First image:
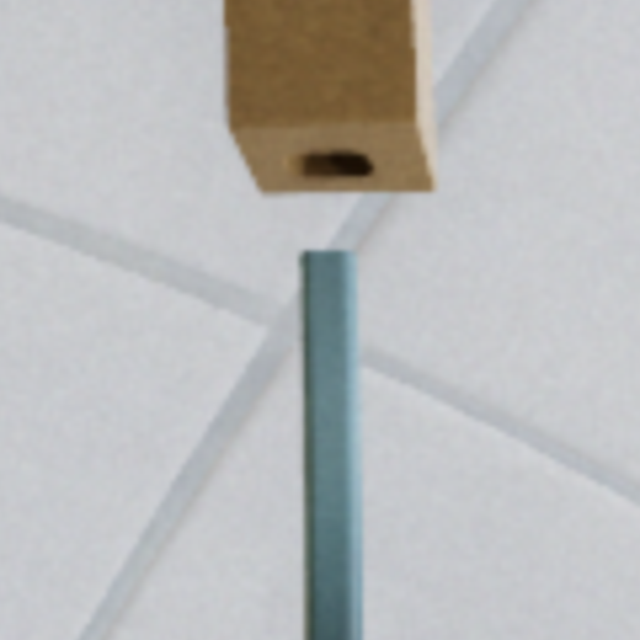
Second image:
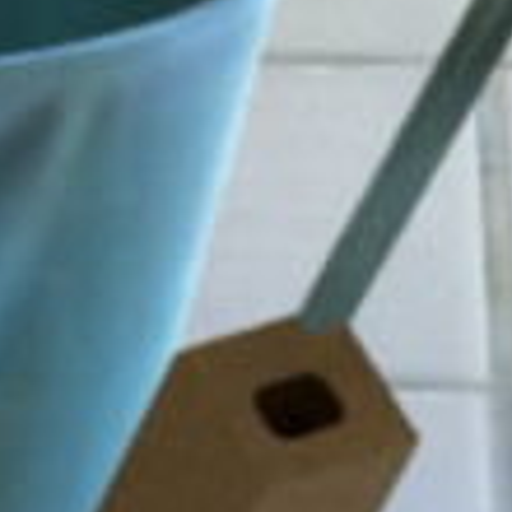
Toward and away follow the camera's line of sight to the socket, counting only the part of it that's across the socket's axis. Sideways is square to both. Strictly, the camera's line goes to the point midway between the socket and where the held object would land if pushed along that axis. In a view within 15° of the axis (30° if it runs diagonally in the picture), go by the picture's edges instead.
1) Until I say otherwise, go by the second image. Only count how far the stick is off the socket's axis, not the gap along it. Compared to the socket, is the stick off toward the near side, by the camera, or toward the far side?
Toward the far side, 1 mm.
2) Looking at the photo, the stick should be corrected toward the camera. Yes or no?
Yes
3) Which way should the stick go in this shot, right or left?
It should go right.
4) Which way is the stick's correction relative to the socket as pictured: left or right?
Right
